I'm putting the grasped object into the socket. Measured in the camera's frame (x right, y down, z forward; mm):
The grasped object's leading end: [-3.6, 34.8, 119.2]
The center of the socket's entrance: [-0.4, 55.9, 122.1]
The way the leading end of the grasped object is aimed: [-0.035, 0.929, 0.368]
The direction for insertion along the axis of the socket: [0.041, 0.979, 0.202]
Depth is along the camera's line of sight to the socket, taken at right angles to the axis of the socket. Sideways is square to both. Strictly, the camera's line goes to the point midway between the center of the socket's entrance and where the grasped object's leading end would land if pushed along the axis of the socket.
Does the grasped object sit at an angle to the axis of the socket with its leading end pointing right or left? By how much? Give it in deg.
Left, 3.9°

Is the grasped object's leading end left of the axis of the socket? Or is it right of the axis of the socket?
Left

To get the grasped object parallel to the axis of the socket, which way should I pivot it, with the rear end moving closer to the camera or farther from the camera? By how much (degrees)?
Farther, 10.1°

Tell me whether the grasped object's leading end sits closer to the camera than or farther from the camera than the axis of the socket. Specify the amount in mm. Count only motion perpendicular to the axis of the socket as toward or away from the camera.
Farther, 2 mm
